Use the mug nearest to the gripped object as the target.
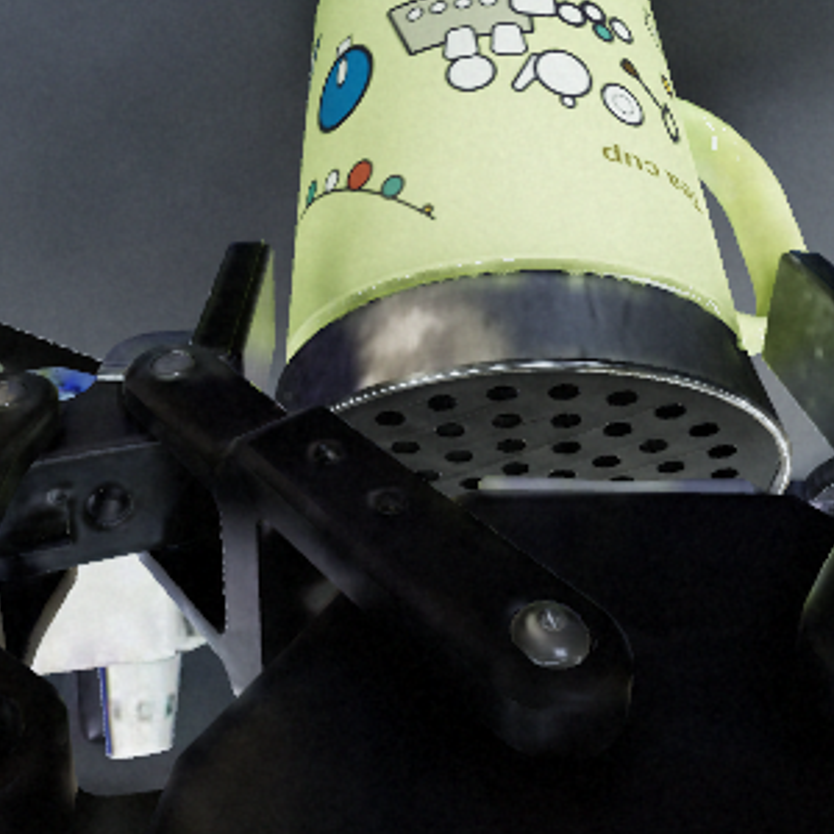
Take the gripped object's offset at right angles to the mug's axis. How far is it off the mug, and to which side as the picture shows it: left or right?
0.8 mm to the left
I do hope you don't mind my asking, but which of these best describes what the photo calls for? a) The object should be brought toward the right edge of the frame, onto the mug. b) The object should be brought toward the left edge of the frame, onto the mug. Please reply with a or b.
a
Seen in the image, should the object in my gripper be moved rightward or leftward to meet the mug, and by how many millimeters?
Rightward, 0.8 mm
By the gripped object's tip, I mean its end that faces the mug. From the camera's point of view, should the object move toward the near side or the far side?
Toward the far side.
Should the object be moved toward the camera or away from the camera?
away from the camera
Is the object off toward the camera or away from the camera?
toward the camera
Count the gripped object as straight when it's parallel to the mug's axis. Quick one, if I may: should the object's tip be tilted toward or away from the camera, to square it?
Toward
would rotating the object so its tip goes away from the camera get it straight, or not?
no
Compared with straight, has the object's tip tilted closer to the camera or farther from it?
Farther from the camera.
